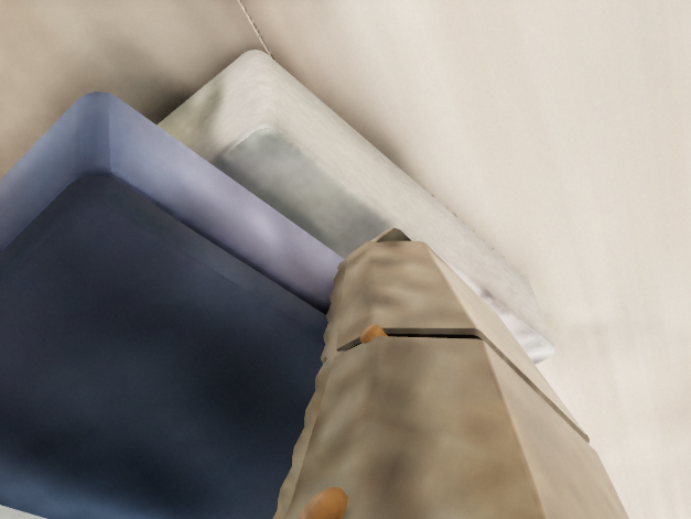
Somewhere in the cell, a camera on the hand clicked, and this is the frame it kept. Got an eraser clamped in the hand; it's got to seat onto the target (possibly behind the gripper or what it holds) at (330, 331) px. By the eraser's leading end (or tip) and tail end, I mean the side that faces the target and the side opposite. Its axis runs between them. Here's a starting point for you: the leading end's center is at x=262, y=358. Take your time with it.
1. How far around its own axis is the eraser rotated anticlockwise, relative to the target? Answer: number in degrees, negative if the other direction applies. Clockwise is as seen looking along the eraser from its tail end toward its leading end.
0.9
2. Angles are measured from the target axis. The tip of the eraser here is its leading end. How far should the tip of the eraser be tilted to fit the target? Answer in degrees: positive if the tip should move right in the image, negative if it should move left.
+4.4°
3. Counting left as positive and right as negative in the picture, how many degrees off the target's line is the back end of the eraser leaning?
-4.4°
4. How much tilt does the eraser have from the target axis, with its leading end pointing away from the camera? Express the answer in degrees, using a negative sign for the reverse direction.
5.9
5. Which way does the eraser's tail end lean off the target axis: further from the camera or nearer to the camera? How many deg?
nearer, 5.9 deg
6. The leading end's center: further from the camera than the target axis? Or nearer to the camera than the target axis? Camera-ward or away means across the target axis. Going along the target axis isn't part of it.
nearer
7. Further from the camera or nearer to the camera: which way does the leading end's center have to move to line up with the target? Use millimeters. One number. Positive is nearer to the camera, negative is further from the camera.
-9.1
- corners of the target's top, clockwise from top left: x=32, y=301, x=270, y=117, x=561, y=354, x=365, y=456
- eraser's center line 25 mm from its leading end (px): x=283, y=460
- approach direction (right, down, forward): [-0.16, -0.75, 0.64]
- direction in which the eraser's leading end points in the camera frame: [-0.23, -0.67, 0.71]
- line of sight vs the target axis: 54.3 deg
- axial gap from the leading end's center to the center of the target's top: 10.8 mm
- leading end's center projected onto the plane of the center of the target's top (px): x=258, y=316
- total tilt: 7.3 deg
